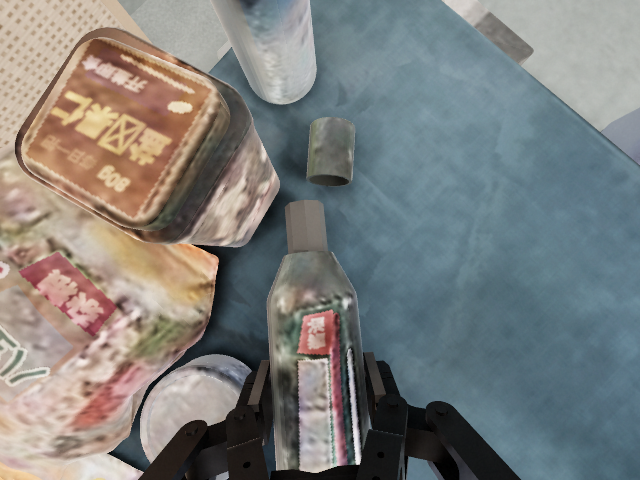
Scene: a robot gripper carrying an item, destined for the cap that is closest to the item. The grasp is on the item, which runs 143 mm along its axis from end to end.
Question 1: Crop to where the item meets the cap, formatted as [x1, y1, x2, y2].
[190, 170, 410, 390]
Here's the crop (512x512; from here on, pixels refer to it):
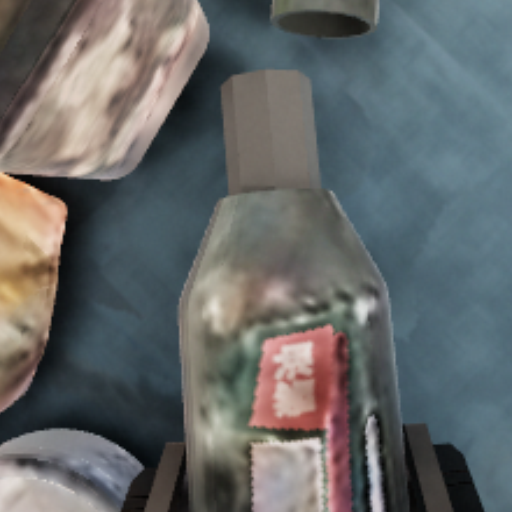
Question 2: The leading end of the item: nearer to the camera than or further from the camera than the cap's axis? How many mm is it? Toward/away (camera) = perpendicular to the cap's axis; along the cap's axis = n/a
Can't tell exactly from this view: somewhere between 8 mm nearer and 2 mm further. I'd look again from closer, or from another side.
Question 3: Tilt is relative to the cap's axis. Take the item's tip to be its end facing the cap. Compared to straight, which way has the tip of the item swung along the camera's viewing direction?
Away from the camera
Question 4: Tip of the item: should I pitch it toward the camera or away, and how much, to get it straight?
Toward, 5.2°
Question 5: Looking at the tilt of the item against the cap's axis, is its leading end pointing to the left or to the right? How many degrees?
Left, 8.7°
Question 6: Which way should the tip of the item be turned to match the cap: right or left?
Right
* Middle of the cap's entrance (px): (323, 25)
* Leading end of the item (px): (265, 82)
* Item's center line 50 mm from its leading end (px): (281, 284)
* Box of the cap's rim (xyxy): [278, 12, 370, 37]
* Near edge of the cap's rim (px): (326, 12)
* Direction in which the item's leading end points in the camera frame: [-0.09, -0.98, 0.16]
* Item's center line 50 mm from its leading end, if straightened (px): (250, 283)
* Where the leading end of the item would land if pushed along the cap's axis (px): (270, 17)
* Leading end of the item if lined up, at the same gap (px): (319, 88)
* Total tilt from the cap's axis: 10.1°
